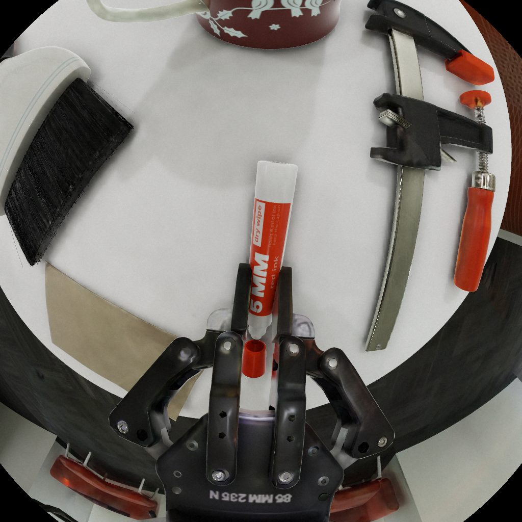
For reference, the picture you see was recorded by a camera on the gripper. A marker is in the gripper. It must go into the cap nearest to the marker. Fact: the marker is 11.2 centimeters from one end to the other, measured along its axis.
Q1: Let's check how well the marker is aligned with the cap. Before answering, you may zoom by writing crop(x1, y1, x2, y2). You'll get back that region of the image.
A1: crop(200, 280, 300, 380)
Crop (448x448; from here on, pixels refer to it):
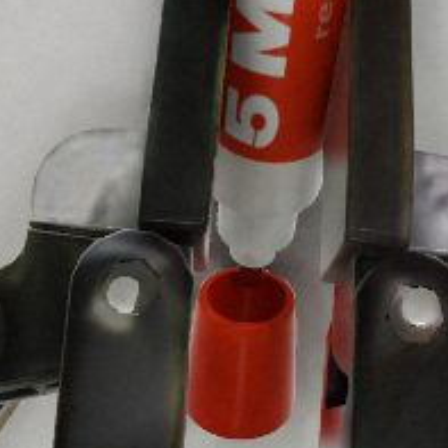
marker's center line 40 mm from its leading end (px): (276, 70)

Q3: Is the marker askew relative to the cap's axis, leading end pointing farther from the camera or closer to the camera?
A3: farther

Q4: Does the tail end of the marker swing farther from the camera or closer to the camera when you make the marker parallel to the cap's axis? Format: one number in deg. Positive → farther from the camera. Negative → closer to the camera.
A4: 8
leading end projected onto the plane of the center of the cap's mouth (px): (248, 289)

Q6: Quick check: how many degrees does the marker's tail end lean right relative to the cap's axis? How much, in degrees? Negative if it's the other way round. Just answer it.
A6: 2

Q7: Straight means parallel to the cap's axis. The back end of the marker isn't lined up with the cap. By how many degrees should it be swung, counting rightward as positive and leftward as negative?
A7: -2°

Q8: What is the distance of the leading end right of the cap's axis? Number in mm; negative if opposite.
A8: 0.1
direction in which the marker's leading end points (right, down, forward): [-0.10, 0.88, 0.46]
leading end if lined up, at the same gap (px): (247, 288)
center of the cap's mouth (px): (247, 296)

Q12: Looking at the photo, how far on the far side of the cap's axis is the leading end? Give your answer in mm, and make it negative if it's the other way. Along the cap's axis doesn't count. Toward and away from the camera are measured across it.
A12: 1.7
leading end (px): (249, 281)
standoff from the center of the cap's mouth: 1.7 mm
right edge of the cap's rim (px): (287, 299)
